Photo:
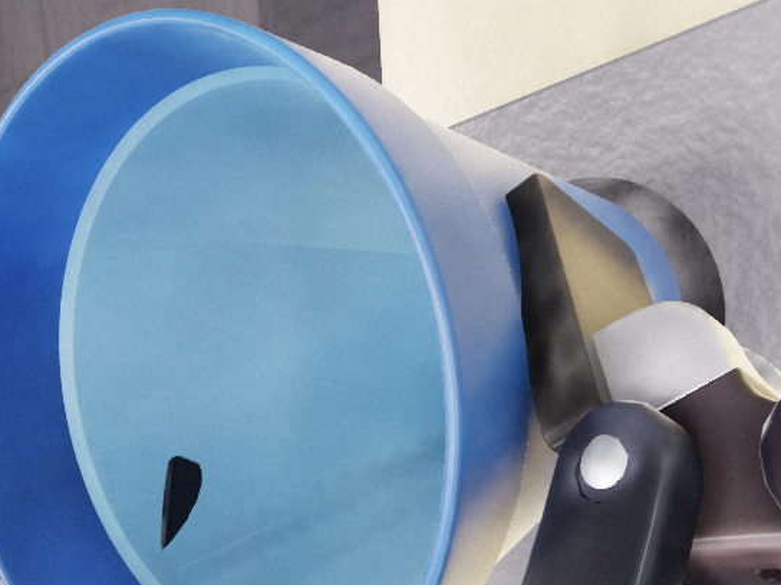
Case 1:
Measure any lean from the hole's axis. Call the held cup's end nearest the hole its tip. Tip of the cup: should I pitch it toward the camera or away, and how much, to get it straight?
Toward, 8°
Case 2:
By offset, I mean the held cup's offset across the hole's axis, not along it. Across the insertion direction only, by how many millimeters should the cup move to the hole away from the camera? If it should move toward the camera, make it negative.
+0.8 mm
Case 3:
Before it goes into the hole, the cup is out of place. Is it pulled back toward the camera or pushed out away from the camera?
Pulled back
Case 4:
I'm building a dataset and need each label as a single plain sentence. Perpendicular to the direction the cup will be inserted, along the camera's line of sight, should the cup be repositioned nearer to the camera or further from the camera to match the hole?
It should be repositioned further from the camera.
